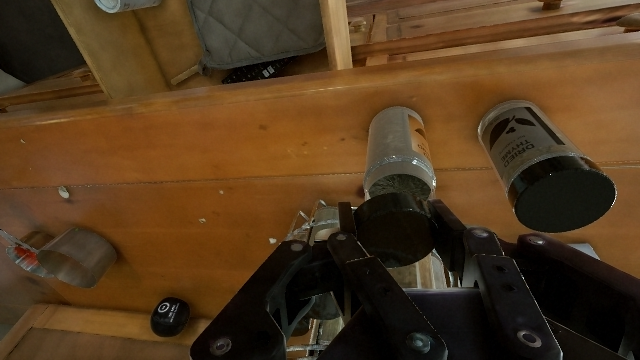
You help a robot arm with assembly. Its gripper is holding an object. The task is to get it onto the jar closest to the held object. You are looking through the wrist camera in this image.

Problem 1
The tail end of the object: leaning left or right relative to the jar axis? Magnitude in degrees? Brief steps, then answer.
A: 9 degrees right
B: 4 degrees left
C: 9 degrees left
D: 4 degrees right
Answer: Leading end at (390, 223)
10 mm back along its center line: (393, 237)
If it were straight, that would be at (390, 237)
The difference has a component of 3.3 px right
At about 2.01 px/mm, that's 3.3 / 2.01 = 1.6 mm
Its tail end leans asin(1.6 / 10) = 9° that way, so its leading end points left
Final answer: A

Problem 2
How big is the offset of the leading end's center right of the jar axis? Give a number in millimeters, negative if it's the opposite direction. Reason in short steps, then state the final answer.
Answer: Leading end at (390, 223), jar at (399, 199)
Gap along the axis ≈ 18.8 mm
Pushed straight on, it lands at (390, 201)
Its miss has a component of 9.1 px left
Scale that way ≈ 1.76 px/mm
Offset = 9.1 / 1.76 = 5.2 mm
Final answer: -5.2
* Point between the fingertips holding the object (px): (387, 216)
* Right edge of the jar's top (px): (435, 199)
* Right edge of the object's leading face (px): (432, 219)
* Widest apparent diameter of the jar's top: 71 px
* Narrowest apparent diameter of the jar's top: 53 px
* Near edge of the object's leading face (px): (389, 192)
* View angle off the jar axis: 40 degrees
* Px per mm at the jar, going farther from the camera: 1.3
